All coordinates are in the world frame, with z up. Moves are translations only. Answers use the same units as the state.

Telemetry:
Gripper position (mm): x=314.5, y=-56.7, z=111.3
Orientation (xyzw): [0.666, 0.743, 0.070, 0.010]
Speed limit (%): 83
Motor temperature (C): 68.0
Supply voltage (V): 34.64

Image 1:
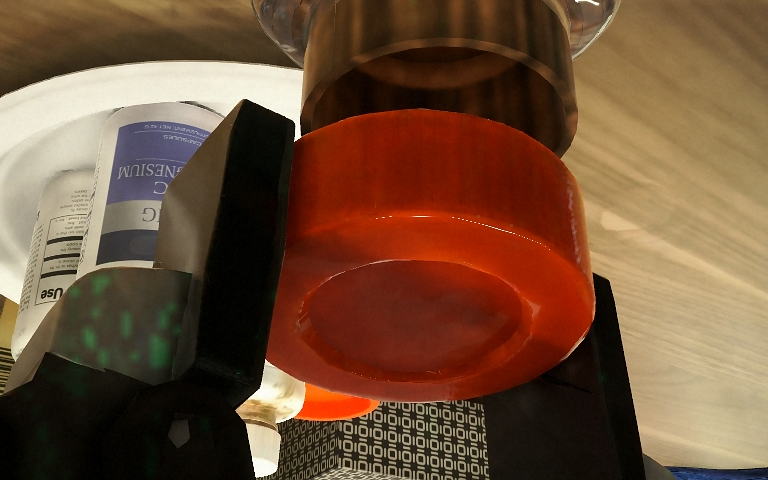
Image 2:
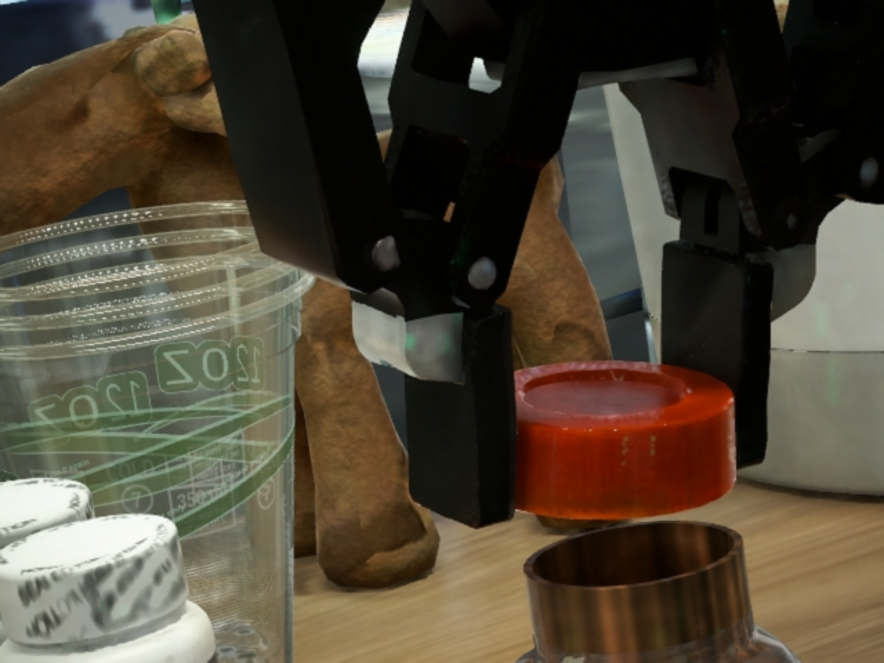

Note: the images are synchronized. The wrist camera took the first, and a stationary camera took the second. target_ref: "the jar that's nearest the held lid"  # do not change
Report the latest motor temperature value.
68.0 C
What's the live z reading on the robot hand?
111.3
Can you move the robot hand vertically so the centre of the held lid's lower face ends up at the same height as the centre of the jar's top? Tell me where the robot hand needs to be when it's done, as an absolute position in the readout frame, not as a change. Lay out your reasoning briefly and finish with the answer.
Now at x=314.5, y=-56.7, z=111.3
Move by x=0.0, y=0.0, z=-12.1
x: 314.5 + 0.0 = 314.5
y: -56.7 + 0.0 = -56.7
z: 111.3 - 12.1 = 99.2
Answer: x=314.5, y=-56.7, z=99.2
